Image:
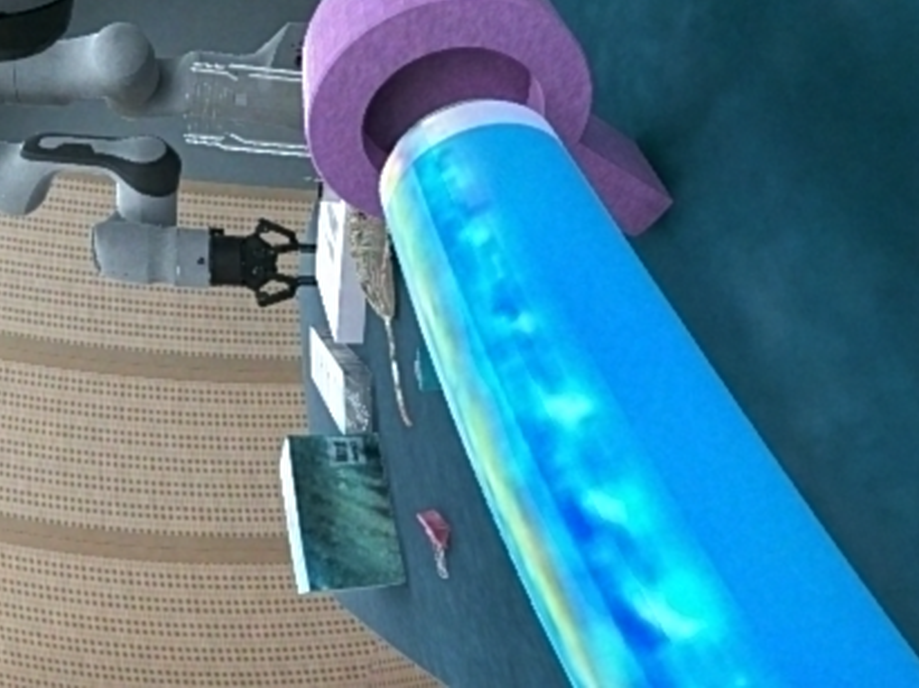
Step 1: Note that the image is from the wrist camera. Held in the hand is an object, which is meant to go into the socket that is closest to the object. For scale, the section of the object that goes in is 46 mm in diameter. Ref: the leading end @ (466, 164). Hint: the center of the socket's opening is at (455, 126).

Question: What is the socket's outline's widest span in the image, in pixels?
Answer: 187 px
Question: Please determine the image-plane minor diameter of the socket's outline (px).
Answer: 142 px
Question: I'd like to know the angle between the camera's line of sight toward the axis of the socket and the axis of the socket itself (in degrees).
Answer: 41°
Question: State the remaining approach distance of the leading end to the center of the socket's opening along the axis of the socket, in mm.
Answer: 14.9 mm
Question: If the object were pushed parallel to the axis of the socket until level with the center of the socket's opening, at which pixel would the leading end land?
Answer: (453, 127)
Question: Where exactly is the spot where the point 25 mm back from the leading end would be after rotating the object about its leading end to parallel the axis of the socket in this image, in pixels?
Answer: (492, 238)
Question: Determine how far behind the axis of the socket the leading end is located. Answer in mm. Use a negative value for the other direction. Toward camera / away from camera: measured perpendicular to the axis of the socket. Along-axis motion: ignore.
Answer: 0.1
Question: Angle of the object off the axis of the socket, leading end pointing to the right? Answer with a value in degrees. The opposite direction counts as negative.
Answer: -4
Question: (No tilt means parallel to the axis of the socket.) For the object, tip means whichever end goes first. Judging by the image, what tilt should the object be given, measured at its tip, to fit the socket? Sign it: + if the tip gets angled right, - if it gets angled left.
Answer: 4°
